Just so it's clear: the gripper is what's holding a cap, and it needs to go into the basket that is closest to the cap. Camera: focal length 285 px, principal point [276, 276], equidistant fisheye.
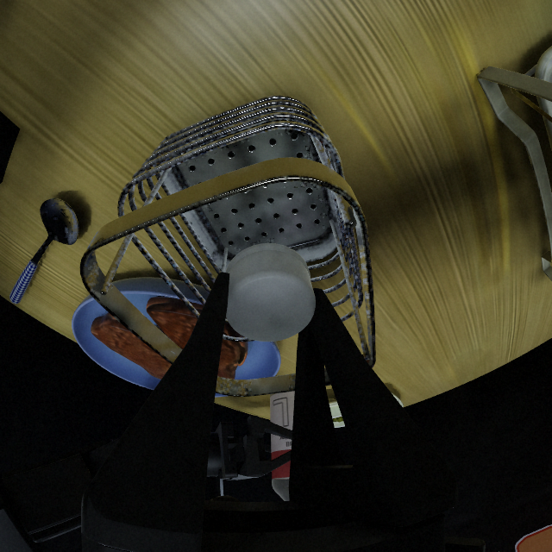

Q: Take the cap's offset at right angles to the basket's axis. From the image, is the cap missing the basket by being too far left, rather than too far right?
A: No
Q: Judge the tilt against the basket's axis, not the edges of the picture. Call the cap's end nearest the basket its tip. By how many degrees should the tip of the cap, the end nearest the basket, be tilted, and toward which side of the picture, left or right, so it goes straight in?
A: 3° to the right
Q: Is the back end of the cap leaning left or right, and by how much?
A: Right, 3°
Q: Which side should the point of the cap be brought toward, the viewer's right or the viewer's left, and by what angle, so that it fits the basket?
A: The viewer's right, 3°
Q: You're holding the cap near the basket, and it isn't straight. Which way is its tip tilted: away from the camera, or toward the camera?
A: away
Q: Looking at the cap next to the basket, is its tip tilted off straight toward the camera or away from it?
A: Its tip is tilted off away from the camera.
